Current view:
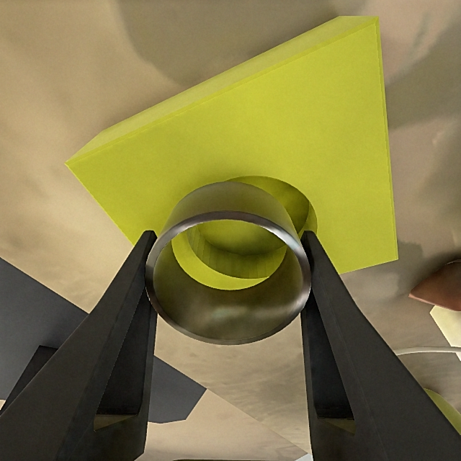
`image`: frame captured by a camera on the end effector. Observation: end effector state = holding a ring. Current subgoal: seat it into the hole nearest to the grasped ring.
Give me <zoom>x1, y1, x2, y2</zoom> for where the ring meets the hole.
<zoom>70, 70, 350, 350</zoom>
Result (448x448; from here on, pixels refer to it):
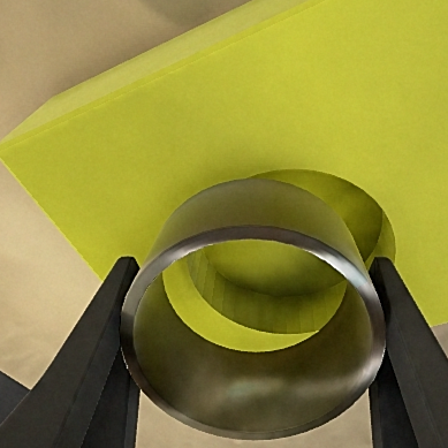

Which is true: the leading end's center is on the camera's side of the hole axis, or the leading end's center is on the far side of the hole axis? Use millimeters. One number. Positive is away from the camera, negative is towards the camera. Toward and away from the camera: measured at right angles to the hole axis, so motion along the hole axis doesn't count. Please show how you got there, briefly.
Leading end at (255, 278), hole at (290, 263)
Gap along the axis ≈ 7.4 mm
Pushed straight in, it lands at (255, 261)
Its miss has a component of 2.4 px towards the camera
Scale that way ≈ 2.79 px/mm
Offset = 2.4 / 2.79 = 0.9 mm
=> -0.9

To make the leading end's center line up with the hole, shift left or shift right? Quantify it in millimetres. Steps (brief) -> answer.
Leading end at (255, 278), hole at (290, 263)
Gap along the axis ≈ 7.4 mm
Pushed straight in, it lands at (255, 261)
Its miss has a component of 34.4 px left
Scale that way ≈ 3.56 px/mm
Offset = 34.4 / 3.56 = 9.7 mm
=> right, 9.7 mm

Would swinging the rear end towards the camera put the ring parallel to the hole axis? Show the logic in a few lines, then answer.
If it were straight, the ring would be seen about 40° from end-on
It's seen about 30° from end-on
Its rear end leans 40 - 30 = 10° towards the camera, so its leading end points away from the camera
=> no

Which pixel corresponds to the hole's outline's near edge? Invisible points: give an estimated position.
(291, 168)

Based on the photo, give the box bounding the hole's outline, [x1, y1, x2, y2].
[186, 169, 395, 334]

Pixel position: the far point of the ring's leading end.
(257, 359)

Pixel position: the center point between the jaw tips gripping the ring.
(254, 267)

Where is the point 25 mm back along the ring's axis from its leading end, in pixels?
(252, 335)

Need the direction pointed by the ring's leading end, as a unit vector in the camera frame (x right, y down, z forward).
[0.02, -0.45, 0.89]

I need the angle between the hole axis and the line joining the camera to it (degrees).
39°

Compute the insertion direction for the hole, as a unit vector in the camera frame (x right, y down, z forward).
[0.02, -0.61, 0.79]

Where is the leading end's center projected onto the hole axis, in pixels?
(291, 280)

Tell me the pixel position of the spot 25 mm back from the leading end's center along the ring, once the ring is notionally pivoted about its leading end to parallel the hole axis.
(252, 351)
